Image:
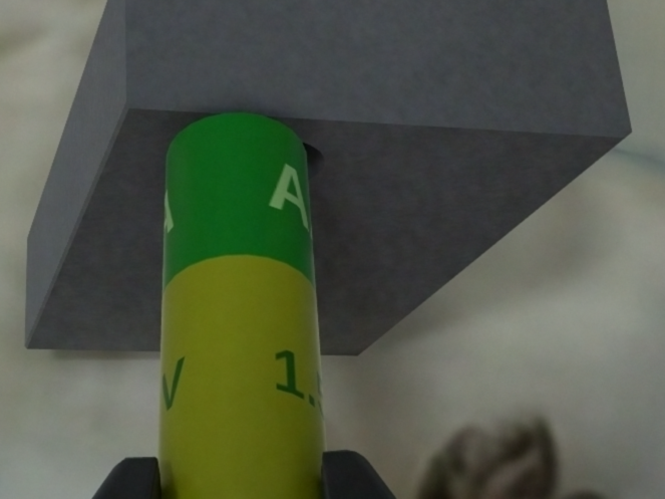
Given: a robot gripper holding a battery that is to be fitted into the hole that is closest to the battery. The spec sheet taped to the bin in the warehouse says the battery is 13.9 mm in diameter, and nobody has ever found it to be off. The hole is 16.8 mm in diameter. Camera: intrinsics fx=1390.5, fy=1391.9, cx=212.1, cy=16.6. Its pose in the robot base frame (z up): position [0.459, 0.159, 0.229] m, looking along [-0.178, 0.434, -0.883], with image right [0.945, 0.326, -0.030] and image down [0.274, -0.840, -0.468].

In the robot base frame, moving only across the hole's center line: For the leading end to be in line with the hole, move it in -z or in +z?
-z

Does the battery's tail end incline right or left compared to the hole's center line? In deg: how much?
Left, 1°

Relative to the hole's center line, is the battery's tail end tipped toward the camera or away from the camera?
Toward

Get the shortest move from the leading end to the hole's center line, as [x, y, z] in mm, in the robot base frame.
[1.2, 0.4, -12.9]

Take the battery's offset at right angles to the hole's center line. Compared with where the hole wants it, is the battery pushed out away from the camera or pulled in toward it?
Pulled in

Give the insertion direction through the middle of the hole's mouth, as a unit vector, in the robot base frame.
[-0.36, 0.93, 0.00]

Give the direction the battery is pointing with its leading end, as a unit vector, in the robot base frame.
[-0.32, 0.89, -0.33]

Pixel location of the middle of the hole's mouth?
(247,166)

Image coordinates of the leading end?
(236,150)

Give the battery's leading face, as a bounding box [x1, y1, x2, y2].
[166, 102, 305, 194]

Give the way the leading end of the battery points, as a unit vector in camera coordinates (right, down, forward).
[0.00, -0.68, 0.73]

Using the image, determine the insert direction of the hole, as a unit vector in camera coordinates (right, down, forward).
[-0.04, -0.88, 0.47]

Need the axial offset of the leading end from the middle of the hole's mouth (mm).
3.4 mm

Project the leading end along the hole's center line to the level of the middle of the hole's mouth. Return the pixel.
(234,119)

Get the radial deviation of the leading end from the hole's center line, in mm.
12.9 mm
